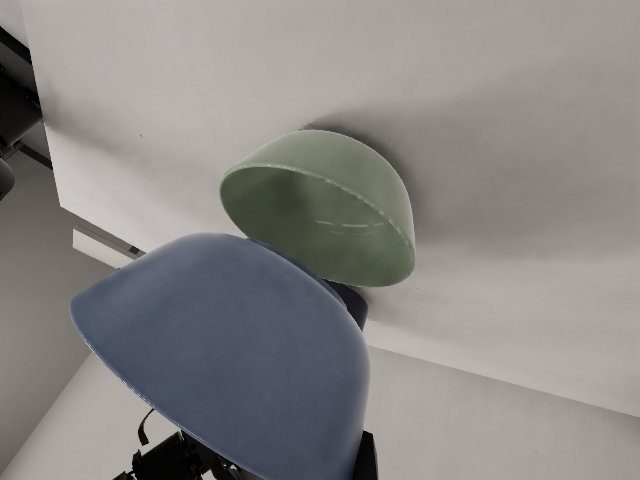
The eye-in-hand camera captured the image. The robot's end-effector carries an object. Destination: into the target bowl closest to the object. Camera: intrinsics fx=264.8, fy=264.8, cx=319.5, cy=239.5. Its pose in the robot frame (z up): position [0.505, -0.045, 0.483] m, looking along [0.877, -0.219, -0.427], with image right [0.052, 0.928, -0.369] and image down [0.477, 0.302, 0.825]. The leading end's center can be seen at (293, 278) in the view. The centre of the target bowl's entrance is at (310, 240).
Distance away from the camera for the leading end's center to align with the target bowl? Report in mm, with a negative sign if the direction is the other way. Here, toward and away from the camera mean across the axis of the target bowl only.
20.5

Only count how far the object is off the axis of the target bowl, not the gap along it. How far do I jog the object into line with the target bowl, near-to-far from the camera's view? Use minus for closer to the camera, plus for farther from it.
+20.5 mm

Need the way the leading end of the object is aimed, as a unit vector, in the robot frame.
[0.01, 0.18, -0.98]

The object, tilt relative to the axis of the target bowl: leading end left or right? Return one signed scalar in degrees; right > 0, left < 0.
9.9

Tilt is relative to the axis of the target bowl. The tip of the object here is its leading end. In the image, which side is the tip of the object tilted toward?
Right

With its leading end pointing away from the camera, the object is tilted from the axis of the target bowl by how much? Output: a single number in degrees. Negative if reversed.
-2.5

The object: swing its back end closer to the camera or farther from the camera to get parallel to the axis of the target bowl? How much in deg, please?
2.5 degrees closer

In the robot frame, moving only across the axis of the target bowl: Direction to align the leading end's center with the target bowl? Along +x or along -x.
+x

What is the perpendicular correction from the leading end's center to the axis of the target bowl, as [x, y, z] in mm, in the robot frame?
[19.8, -5.5, 0.0]

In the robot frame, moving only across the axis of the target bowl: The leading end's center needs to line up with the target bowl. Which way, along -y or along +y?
-y

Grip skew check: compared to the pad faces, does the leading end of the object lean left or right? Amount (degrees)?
14.7 degrees right
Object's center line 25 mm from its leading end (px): (264, 318)
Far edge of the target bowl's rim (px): (298, 268)
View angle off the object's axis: 77.3 degrees

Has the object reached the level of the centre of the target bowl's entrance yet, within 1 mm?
No
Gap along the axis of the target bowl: 33.8 mm
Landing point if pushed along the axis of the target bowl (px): (316, 227)
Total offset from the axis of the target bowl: 20.6 mm
